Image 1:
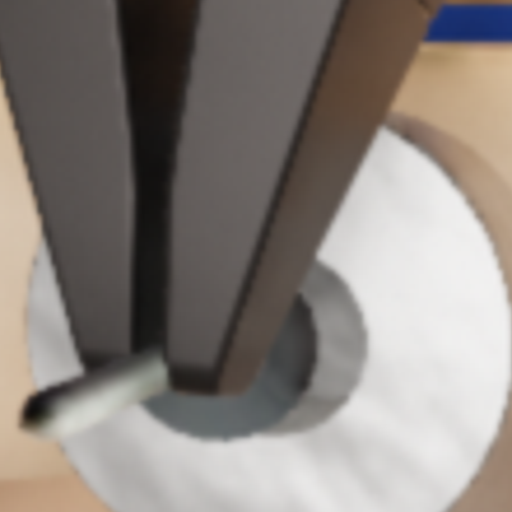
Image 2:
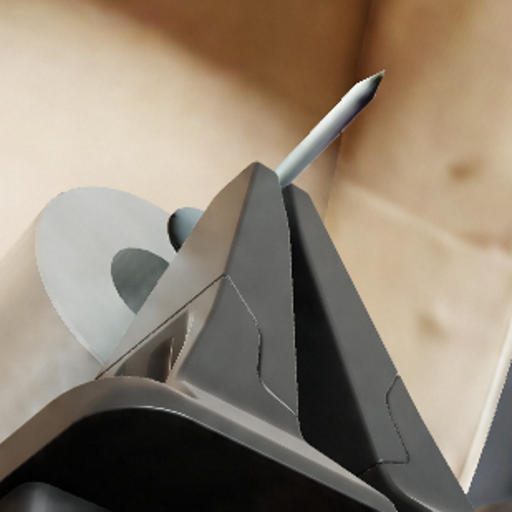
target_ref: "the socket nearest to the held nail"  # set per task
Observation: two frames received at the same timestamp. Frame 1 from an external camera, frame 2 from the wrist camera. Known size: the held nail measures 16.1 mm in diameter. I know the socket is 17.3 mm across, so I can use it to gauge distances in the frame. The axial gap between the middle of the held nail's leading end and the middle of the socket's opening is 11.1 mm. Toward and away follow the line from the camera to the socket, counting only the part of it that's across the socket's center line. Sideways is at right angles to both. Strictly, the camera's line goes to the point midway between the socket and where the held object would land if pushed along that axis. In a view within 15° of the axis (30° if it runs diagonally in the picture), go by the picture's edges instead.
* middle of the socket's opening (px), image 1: (270, 341)
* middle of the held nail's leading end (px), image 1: (222, 342)
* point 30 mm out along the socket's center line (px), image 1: (169, 386)
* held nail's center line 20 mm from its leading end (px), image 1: (145, 375)
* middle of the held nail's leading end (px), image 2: (205, 254)
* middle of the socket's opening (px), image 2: (156, 290)
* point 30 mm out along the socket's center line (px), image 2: (275, 164)
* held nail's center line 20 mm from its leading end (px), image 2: (288, 167)
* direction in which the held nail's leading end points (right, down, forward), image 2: [-0.61, 0.68, 0.40]
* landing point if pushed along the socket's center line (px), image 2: (163, 298)
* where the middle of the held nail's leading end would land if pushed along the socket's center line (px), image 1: (255, 328)

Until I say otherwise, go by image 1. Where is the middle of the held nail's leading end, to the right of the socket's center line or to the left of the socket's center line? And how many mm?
1.3 mm left

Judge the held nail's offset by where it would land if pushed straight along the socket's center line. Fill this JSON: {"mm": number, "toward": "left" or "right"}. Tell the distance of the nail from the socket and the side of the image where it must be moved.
{"mm": 1.3, "toward": "right"}

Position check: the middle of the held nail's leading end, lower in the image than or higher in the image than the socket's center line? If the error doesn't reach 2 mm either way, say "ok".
ok

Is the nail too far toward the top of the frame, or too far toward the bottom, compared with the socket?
Too far toward the top
